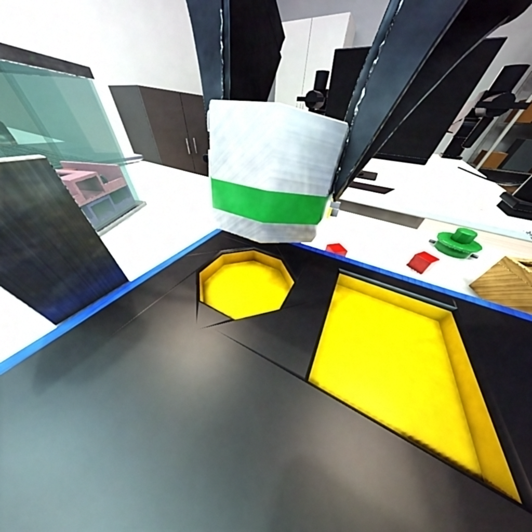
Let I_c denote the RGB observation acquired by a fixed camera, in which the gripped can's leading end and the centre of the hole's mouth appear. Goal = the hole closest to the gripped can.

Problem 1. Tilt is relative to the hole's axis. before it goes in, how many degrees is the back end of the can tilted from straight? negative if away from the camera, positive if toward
-9°
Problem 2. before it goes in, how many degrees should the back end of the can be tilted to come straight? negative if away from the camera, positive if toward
+9°
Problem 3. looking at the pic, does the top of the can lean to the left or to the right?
right
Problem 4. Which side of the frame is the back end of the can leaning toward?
Right
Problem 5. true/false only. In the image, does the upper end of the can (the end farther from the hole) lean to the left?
false
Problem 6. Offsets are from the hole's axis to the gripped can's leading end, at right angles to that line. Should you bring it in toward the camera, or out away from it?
In toward the camera
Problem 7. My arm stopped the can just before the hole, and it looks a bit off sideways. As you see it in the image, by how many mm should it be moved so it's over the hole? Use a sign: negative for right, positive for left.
+8.1 mm
